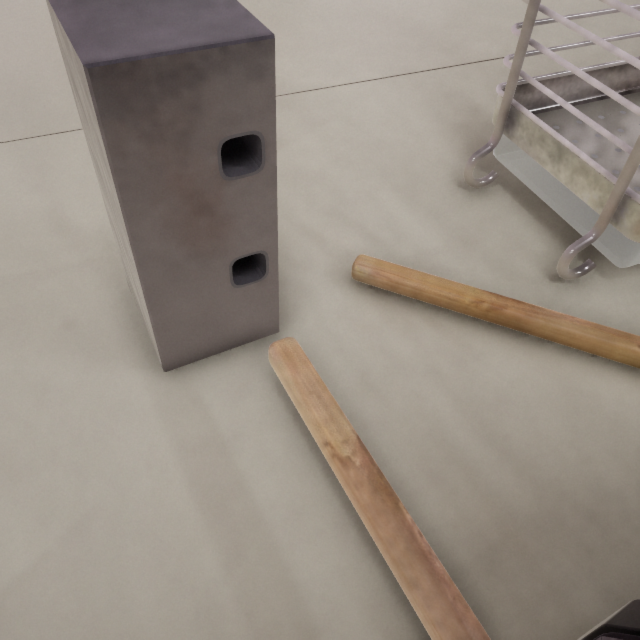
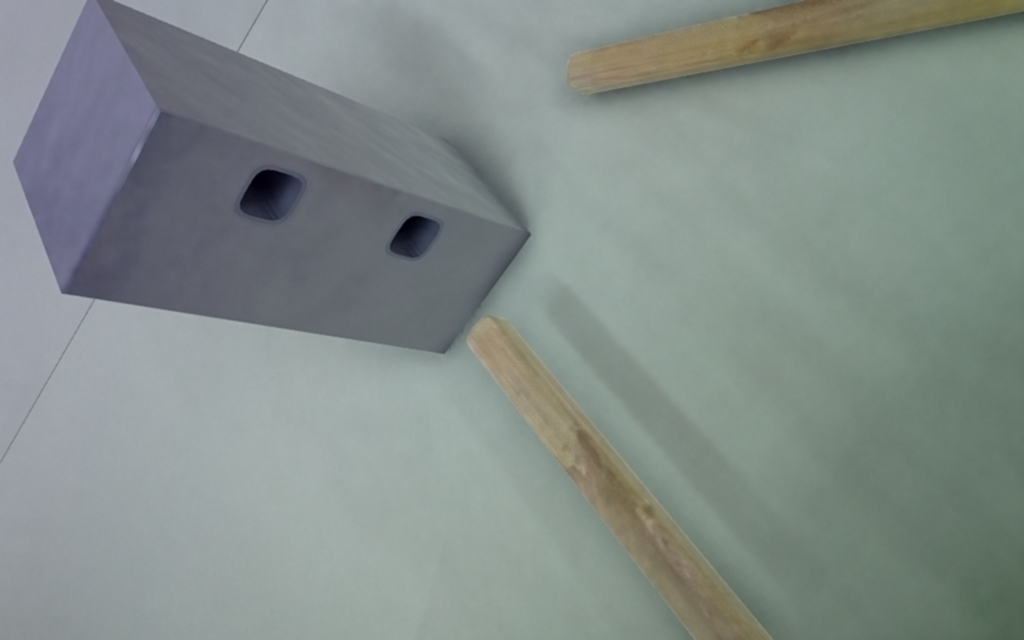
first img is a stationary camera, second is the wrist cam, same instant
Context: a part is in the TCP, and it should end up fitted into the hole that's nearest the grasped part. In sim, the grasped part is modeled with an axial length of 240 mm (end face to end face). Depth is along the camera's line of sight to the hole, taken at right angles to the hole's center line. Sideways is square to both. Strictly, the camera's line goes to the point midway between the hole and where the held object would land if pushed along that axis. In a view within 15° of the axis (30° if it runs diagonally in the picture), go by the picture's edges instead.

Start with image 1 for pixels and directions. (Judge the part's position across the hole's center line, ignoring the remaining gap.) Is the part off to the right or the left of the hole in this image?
The left
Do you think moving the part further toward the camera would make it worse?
No
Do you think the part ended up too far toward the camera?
No
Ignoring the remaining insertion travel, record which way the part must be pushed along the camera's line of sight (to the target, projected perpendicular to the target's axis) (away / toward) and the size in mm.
Toward, 3.2 mm
